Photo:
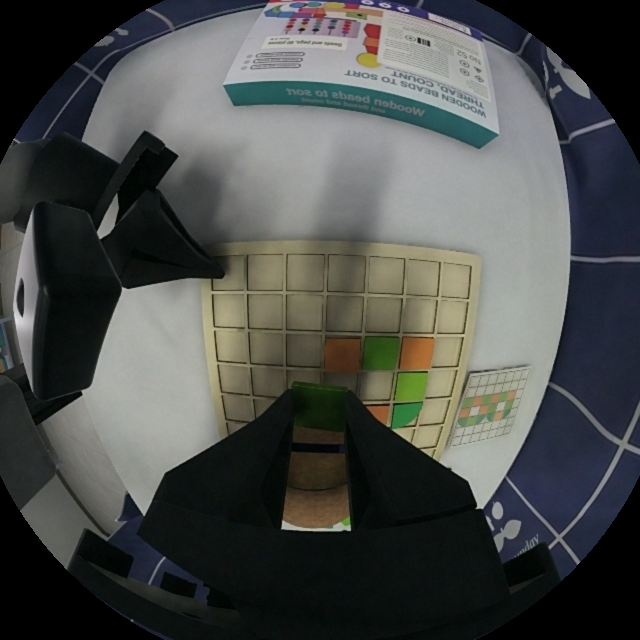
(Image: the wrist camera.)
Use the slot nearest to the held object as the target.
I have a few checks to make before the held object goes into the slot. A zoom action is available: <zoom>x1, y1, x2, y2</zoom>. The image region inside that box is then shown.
<zoom>250, 360, 380, 490</zoom>
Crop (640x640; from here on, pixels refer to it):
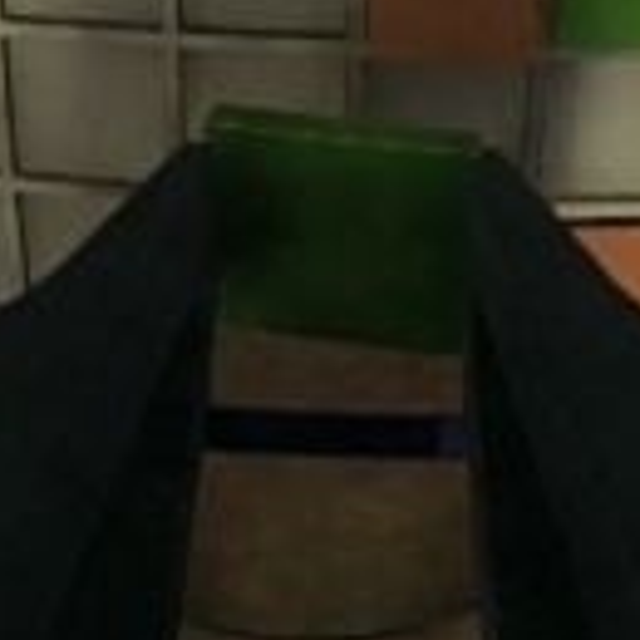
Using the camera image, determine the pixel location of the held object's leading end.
(339, 332)
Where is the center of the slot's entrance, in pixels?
(310, 433)
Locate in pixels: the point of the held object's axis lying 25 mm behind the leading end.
(347, 139)
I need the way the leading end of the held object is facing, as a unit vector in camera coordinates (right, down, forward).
[-0.03, 0.95, 0.32]
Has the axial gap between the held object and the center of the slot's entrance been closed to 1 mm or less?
no
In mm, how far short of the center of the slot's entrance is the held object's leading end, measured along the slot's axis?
14.5 mm
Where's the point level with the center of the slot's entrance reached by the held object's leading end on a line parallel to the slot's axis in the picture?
(337, 432)
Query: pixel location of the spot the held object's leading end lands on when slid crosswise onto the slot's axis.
(311, 333)
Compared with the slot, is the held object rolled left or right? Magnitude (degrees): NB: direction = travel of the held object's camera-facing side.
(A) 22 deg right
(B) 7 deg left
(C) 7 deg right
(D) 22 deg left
B
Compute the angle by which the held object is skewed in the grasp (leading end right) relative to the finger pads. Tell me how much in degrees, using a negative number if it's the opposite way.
-1
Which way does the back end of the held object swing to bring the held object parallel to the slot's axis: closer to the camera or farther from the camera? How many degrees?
farther, 6 deg
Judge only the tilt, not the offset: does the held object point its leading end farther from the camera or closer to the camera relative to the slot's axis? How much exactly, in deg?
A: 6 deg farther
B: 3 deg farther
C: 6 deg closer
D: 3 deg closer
A
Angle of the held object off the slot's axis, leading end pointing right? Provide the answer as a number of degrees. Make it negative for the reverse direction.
-1
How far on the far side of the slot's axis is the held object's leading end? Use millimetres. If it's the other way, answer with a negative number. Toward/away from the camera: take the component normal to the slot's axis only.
0.3
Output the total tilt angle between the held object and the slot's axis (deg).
6 deg
